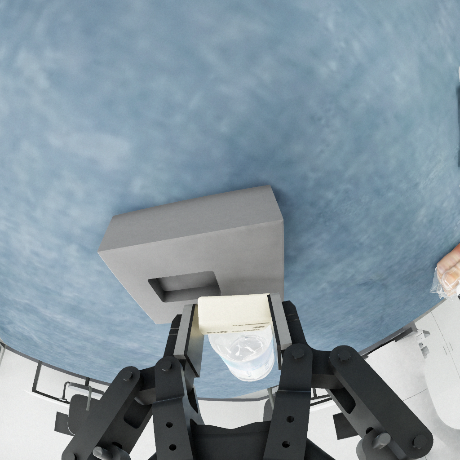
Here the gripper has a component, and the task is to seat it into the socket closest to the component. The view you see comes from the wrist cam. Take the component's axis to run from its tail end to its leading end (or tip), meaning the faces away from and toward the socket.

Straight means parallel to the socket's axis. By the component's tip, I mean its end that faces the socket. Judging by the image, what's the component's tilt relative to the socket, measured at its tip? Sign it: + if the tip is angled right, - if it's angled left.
-2°

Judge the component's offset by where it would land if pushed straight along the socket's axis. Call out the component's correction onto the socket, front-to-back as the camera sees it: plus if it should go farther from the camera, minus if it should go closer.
+5.3 mm

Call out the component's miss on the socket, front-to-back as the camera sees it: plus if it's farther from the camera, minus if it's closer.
-5.3 mm

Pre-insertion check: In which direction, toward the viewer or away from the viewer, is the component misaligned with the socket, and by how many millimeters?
Toward the viewer, 5.3 mm

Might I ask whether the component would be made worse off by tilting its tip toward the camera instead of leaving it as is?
Yes

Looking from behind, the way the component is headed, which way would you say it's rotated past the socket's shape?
Clockwise.

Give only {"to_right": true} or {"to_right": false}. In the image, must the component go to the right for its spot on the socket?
{"to_right": false}

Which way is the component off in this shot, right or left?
It's off to the right.

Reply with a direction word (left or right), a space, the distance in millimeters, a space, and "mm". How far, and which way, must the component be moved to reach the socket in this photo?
left 28.2 mm

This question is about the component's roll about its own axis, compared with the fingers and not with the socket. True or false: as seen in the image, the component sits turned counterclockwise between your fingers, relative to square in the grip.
False

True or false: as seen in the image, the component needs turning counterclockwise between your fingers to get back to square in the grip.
True
